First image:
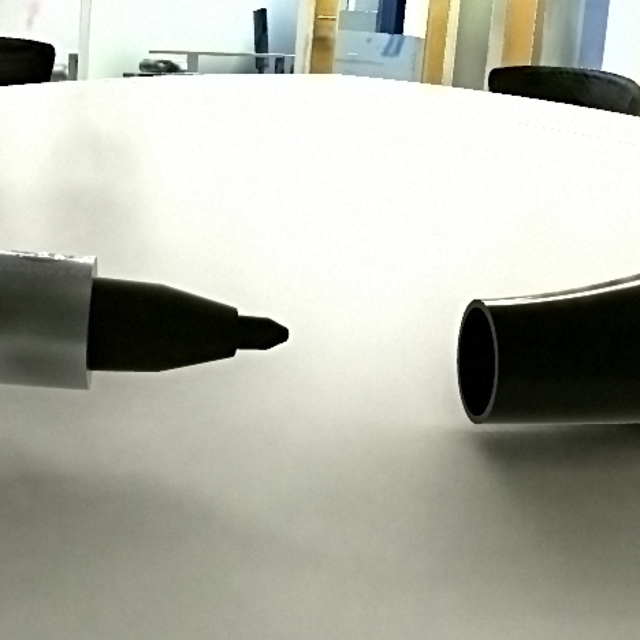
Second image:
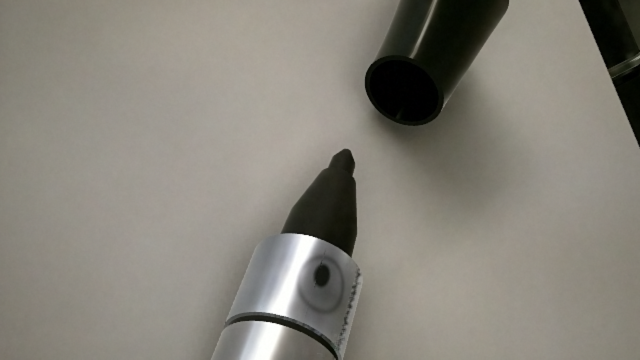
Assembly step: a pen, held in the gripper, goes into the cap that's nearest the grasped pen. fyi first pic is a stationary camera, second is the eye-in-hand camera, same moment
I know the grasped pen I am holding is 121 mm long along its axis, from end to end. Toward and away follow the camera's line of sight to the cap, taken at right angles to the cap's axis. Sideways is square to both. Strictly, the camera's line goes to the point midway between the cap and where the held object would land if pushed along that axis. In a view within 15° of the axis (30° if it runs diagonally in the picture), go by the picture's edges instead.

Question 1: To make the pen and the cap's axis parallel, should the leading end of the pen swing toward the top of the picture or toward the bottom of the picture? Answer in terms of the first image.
Up
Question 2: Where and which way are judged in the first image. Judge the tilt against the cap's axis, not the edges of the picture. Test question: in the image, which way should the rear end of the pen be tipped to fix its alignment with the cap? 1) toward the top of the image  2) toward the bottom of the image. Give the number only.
2
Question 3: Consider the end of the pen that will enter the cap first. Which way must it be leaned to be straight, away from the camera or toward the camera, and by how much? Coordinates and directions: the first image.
Toward the camera, 11°
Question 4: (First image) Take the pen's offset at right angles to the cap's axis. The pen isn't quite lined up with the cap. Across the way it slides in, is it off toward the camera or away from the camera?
away
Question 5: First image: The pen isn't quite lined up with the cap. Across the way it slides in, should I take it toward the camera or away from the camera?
toward
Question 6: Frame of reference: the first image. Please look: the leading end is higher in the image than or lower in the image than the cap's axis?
Higher
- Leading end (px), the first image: (289, 334)
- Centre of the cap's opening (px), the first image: (475, 361)
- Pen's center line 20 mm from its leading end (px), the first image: (123, 325)
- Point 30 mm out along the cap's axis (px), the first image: (229, 361)
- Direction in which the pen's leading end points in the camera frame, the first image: [0.94, 0.07, 0.34]
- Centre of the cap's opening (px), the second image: (403, 91)
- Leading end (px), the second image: (347, 150)
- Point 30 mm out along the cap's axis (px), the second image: (335, 199)
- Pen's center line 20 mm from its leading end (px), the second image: (314, 248)
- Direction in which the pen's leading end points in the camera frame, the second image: [0.25, -0.71, 0.65]
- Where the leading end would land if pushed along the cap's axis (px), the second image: (398, 72)
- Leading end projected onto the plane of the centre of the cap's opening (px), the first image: (469, 335)
